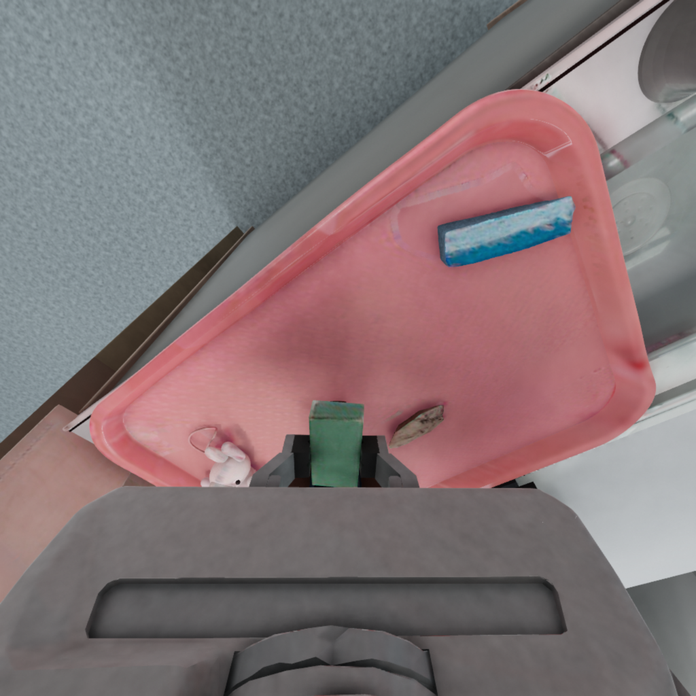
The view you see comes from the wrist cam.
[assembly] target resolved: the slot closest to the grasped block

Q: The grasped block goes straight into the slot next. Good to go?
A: Not yet. Turn the grasped block 5° counterclockwise, as seen from its rear end. Then slide it straight in.
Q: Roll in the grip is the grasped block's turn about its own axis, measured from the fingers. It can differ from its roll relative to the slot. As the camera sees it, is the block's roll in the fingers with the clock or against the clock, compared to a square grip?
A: with the clock
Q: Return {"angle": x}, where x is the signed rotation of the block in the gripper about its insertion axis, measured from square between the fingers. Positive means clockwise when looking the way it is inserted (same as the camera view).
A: {"angle": 5}
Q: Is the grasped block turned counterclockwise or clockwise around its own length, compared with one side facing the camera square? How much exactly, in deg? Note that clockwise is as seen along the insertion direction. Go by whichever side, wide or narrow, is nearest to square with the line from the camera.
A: 5° clockwise
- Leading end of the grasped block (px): [335, 478]
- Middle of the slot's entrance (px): [335, 480]
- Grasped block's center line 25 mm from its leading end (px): [336, 453]
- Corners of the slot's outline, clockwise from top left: [313, 470], [358, 470], [359, 491], [311, 491]
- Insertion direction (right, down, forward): [-0.02, 0.83, 0.55]
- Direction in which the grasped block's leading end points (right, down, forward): [-0.04, 0.82, 0.57]
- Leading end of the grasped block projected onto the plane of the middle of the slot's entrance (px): [335, 480]
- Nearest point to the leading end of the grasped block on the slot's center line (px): [335, 477]
